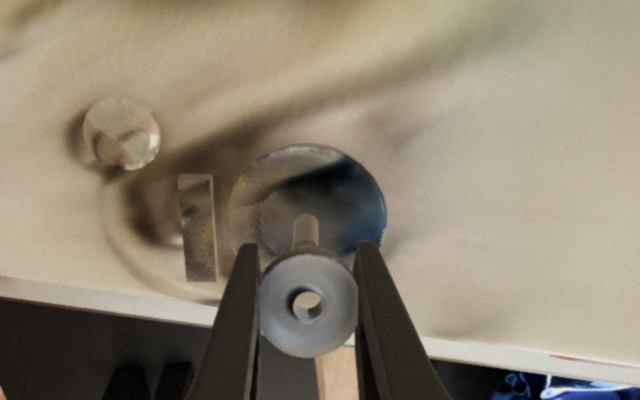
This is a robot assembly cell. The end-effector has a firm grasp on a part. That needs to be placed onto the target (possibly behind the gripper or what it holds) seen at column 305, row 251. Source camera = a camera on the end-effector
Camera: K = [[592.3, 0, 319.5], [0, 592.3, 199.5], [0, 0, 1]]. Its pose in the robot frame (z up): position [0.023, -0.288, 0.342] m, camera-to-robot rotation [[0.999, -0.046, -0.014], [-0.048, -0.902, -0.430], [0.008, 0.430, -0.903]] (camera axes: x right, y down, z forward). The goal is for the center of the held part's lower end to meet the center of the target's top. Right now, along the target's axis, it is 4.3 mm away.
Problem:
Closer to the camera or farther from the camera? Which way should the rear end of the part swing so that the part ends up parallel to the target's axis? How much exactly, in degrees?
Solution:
farther, 18.3 degrees
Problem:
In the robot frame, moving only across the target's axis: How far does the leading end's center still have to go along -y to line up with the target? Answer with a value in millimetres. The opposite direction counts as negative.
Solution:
-8.1
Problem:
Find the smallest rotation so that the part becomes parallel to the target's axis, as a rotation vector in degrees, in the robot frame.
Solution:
[18, -4, 0]
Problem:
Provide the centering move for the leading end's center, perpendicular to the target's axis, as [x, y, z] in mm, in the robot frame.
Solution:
[0.0, 8.1, 0.0]
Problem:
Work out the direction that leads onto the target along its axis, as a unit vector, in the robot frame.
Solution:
[0.00, 0.00, -1.00]
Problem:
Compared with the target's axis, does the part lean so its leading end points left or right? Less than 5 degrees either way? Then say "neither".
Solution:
neither
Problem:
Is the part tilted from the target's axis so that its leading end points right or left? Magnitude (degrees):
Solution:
left, 2.3 degrees
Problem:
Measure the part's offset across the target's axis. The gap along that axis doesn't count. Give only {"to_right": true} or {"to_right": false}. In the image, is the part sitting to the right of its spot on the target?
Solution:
{"to_right": true}
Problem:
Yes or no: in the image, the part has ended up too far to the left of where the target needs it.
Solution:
No
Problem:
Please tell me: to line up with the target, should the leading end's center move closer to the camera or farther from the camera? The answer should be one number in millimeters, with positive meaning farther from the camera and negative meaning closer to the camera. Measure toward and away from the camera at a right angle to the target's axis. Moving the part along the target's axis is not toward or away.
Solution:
-8.0
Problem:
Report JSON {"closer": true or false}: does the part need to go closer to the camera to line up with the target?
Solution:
{"closer": true}
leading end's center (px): (307, 294)
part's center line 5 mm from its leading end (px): (308, 301)
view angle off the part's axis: 16.5 degrees
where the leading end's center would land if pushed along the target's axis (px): (307, 283)
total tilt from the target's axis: 18.4 degrees
